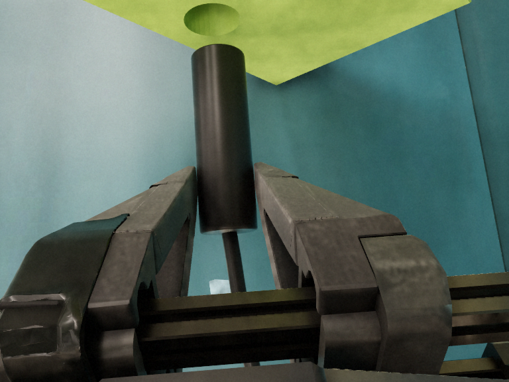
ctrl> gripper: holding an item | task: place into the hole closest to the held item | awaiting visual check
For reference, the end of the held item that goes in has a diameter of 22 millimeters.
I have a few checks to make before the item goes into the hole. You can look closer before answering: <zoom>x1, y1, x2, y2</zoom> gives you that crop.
<zoom>60, 0, 340, 280</zoom>
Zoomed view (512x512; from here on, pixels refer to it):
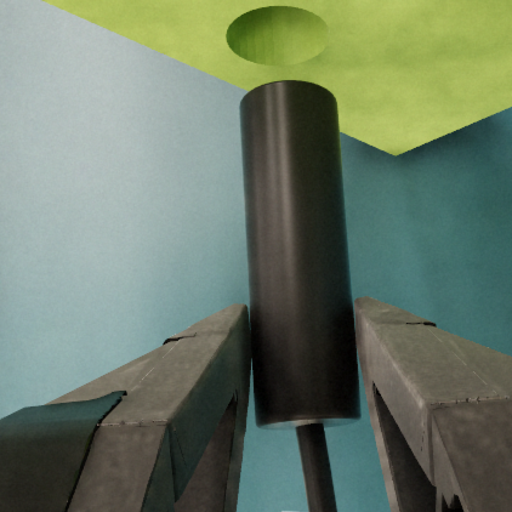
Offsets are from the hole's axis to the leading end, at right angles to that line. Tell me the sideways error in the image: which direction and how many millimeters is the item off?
Right, 1.2 mm
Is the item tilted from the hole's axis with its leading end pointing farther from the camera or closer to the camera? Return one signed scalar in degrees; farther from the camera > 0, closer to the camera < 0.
0
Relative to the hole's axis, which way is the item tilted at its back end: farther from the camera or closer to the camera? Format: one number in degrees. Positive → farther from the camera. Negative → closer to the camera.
0
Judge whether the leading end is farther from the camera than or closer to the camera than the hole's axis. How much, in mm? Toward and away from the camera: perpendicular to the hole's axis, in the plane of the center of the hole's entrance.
3.3 mm farther
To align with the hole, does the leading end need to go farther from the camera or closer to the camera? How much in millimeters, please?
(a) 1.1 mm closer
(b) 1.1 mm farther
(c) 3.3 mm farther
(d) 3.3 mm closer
d
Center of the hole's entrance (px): (278, 37)
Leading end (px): (288, 104)
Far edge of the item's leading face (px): (289, 127)
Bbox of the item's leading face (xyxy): [239, 78, 337, 127]
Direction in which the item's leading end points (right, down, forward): [-0.08, -0.98, 0.19]
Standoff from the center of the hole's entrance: 14.4 mm
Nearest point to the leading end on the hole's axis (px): (282, 97)
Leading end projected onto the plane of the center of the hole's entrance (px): (284, 45)
